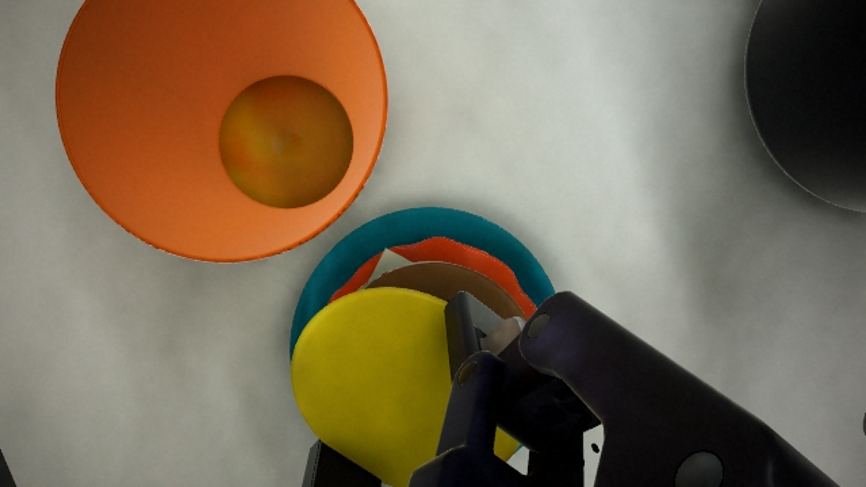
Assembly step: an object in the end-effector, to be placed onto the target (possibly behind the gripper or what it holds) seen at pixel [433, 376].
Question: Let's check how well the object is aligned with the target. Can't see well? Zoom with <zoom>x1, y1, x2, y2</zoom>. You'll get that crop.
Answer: <zoom>150, 57, 580, 487</zoom>
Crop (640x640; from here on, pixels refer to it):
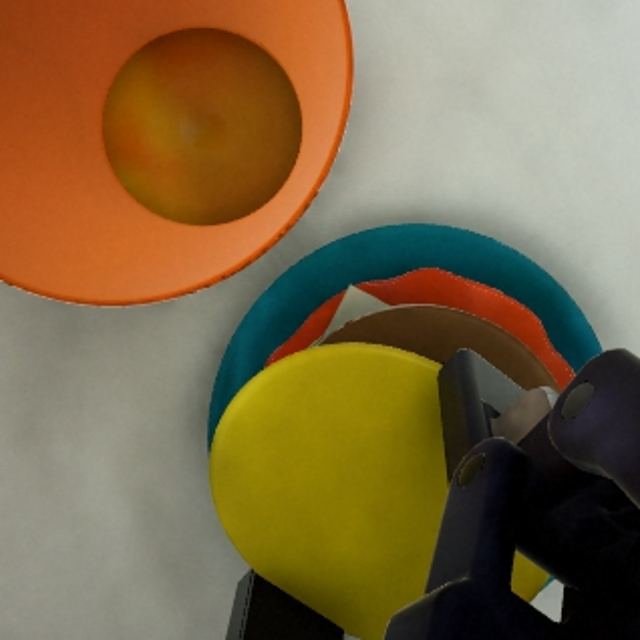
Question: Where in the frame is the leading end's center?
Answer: (384, 498)
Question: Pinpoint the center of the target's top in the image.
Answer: (421, 475)
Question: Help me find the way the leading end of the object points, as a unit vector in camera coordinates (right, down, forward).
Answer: [-0.05, -0.31, 0.95]
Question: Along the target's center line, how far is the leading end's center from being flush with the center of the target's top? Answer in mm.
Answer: Can't tell exactly when looking along the axis: roughly 7 to 27 mm. A look from the side would settle it.
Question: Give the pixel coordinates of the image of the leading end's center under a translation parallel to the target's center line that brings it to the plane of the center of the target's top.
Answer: (384, 476)
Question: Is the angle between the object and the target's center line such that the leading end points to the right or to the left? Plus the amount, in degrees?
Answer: left, 0.6°
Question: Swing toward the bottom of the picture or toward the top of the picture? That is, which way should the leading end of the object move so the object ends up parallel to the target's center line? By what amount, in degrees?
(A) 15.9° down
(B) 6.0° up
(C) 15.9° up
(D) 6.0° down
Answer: A
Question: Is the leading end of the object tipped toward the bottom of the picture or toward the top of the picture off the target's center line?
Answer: up
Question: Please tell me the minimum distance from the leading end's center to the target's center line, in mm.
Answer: 8 mm
